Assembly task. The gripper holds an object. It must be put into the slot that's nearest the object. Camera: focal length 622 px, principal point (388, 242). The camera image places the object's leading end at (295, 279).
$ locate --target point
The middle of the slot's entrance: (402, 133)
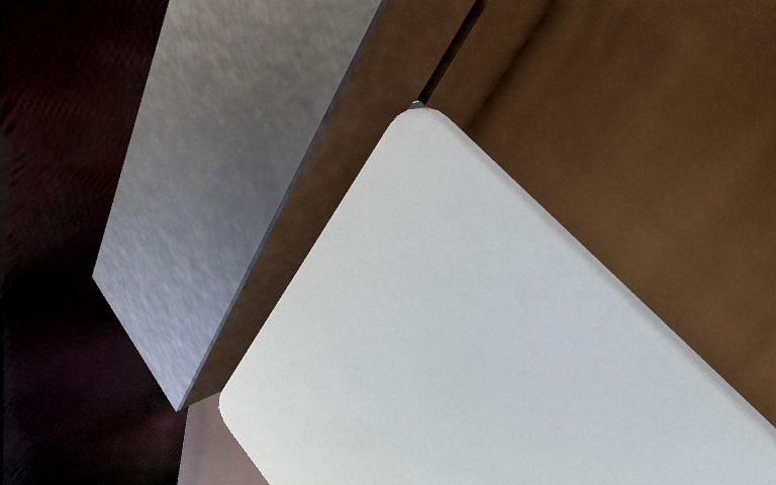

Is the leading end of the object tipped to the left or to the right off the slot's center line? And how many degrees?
Left, 2°
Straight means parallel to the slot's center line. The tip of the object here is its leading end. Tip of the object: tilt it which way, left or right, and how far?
2° to the right
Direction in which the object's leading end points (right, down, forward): [-0.65, -0.70, 0.28]
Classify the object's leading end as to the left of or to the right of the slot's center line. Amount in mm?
Left, 31.2 mm
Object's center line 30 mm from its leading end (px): (409, 414)
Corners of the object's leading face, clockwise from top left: (398, 108), (409, 107), (227, 392), (215, 398)
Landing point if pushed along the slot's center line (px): (268, 243)
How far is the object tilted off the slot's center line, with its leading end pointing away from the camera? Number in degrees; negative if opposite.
-4
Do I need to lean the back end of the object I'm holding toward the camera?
Yes.
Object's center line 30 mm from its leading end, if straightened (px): (403, 418)
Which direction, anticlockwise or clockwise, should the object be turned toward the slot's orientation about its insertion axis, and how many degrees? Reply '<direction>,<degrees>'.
anticlockwise,3
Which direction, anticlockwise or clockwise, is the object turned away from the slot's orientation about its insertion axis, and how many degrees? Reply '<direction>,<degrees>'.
clockwise,3
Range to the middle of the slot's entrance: 11.4 cm
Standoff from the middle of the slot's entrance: 8.6 mm
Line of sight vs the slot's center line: 64°
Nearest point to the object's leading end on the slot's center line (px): (432, 164)
